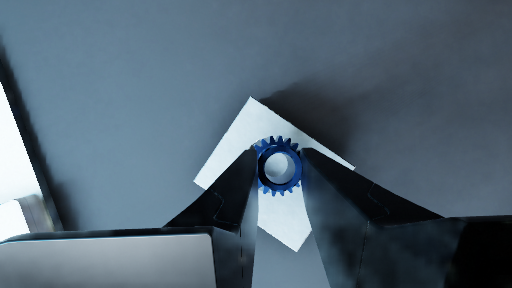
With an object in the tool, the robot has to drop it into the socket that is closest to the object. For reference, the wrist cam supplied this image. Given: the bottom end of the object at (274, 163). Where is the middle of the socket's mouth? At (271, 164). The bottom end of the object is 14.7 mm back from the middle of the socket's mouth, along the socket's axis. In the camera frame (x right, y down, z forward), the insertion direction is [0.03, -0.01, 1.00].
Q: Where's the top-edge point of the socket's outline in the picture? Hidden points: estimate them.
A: (271, 136)
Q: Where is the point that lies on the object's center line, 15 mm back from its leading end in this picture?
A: (278, 167)
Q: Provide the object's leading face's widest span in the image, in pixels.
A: 57
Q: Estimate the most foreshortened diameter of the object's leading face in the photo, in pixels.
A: 56
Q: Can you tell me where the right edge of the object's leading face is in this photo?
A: (302, 163)
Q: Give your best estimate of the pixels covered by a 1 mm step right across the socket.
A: 2.3
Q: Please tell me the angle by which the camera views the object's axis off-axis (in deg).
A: 7
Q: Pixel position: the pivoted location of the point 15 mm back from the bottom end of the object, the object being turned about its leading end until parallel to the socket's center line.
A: (275, 167)
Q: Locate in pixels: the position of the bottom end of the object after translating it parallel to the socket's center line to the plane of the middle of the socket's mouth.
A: (273, 161)
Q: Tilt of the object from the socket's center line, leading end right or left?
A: left
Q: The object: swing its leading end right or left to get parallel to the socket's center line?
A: right
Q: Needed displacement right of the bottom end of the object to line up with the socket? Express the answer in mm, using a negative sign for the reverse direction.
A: -1
